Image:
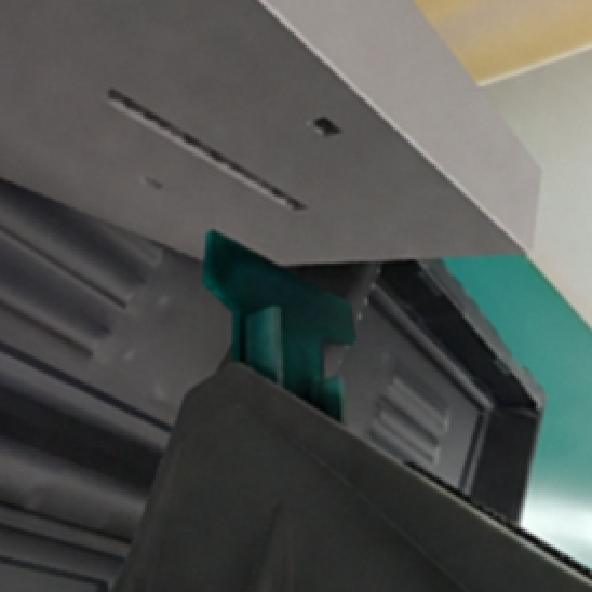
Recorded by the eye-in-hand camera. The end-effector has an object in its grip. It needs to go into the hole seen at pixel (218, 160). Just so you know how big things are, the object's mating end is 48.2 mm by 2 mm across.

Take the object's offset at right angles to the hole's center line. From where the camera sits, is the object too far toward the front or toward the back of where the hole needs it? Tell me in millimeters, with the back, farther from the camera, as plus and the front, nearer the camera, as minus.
+2.3 mm
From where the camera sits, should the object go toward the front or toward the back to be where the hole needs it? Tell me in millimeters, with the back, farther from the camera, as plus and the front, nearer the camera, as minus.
-2.3 mm
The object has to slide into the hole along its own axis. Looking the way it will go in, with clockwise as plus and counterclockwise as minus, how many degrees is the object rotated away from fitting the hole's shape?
+4°
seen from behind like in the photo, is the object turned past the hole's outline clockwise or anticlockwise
clockwise
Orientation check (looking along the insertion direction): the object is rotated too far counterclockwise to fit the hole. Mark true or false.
False
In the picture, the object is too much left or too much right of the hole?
Too much right
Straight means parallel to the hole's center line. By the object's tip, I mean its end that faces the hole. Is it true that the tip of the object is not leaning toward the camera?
Yes
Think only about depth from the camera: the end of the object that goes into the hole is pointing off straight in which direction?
Away from the camera
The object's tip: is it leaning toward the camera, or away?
away
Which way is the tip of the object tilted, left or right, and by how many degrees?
Left, 13 degrees
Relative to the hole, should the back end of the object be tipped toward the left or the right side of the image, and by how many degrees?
Toward the left side, 13 degrees
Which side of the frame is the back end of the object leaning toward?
Right
